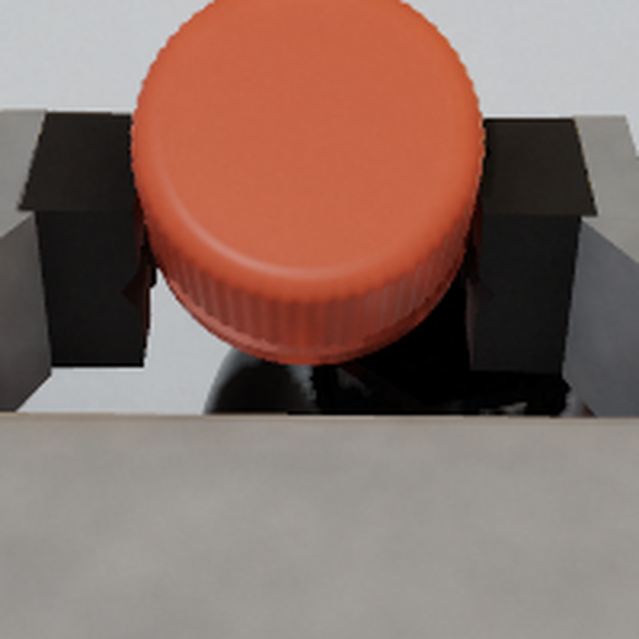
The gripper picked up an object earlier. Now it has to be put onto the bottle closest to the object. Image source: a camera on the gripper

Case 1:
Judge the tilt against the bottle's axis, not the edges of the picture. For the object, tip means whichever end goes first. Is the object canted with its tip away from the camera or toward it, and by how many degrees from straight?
Tip away from the camera, 9.1°
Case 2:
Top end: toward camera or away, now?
toward
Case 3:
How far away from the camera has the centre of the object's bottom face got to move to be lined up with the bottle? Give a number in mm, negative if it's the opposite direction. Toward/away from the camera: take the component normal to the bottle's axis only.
-5.8
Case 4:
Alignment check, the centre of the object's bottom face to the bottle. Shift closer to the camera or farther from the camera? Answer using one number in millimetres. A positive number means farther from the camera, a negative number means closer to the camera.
-5.8
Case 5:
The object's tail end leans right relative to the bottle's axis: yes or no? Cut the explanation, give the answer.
yes
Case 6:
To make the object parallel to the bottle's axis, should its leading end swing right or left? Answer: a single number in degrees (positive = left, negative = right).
-1.9
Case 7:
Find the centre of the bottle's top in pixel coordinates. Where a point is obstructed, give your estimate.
(447, 297)
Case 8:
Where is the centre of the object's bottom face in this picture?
(309, 205)
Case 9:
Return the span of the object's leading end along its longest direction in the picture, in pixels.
322 px
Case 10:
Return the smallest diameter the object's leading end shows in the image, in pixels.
307 px
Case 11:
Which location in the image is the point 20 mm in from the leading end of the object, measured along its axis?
(307, 130)
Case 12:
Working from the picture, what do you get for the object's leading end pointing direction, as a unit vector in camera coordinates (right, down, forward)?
[0.00, 0.41, 0.91]
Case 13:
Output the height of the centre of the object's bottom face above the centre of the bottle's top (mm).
7.8 mm
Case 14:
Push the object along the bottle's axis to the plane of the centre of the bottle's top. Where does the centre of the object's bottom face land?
(311, 241)
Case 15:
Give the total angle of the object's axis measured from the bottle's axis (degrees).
9.3°
